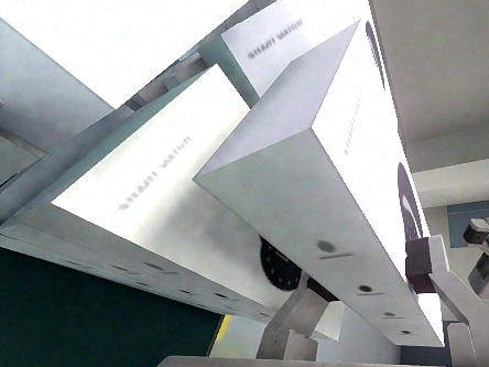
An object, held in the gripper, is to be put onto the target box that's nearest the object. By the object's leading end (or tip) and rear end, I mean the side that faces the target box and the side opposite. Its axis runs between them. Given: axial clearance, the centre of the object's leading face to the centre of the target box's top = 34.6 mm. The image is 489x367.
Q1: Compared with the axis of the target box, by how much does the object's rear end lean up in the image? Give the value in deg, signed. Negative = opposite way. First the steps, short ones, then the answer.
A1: Leading end at (356, 238)
30 mm back along its center line: (407, 230)
If it were straight, that would be at (408, 234)
The difference has a component of 4.4 px up in the image
At about 1.89 px/mm, that's 4.4 / 1.89 = 2.3 mm
Its rear end leans asin(2.3 / 30) = 4° that way, so its leading end points down in the image
Answer: 4

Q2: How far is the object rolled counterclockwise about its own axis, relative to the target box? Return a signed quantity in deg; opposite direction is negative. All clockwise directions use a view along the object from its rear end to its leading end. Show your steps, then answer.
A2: Across its leading end, its midline runs from (346, 305) to (363, 192)
Matched to the target box, that would run from (347, 306) to (362, 190)
So it's rolled about 2° clockwise
Answer: -2

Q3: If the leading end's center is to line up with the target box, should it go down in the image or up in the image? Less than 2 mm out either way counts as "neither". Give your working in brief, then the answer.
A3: Leading end at (356, 238), target box at (294, 242)
Gap along the axis ≈ 34.6 mm
Pushed straight on, it lands at (306, 242)
Its miss has a component of 1.4 px down in the image
Scale that way ≈ 1.61 px/mm
Offset = 1.4 / 1.61 = 0.9 mm
Answer: neither

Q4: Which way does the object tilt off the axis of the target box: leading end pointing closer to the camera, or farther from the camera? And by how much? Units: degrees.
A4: farther, 1 degree

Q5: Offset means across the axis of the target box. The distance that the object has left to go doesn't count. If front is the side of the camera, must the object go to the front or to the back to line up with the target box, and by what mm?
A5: To the front, 12.0 mm.

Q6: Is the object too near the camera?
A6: No

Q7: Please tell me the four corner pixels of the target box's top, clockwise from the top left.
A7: (47, 202), (215, 62), (354, 252), (338, 342)

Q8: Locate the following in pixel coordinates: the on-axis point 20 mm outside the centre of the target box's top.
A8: (323, 239)
